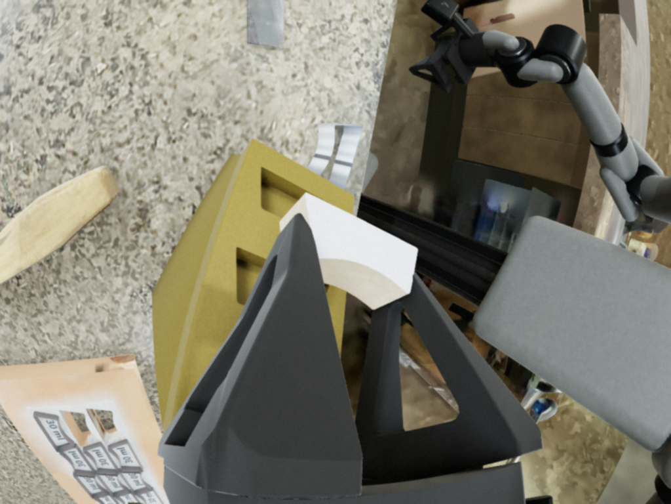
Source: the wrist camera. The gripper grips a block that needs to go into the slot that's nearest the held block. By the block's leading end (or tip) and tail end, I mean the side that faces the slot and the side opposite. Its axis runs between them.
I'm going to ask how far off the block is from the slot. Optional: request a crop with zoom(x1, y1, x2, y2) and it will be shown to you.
zoom(190, 200, 440, 450)
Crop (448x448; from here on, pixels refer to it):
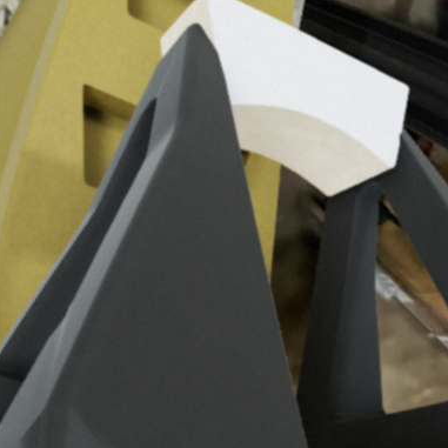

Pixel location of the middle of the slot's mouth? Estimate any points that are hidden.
[164, 163]

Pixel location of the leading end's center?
[261, 125]

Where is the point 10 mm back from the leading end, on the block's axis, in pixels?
[291, 105]

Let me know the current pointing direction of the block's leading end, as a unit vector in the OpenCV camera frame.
[-0.56, 0.42, 0.71]

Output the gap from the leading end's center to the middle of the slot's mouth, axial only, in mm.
43.0

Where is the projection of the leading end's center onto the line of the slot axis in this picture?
[266, 109]

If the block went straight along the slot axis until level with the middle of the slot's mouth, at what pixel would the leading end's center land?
[158, 176]

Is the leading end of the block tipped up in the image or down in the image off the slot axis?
Down

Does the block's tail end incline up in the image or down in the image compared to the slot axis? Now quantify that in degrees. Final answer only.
5° up

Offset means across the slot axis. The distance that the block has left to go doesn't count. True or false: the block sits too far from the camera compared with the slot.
False

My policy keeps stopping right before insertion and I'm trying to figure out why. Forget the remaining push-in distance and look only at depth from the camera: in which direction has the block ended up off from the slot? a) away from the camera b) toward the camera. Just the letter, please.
b

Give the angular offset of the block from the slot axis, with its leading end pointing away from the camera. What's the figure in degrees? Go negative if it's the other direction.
0
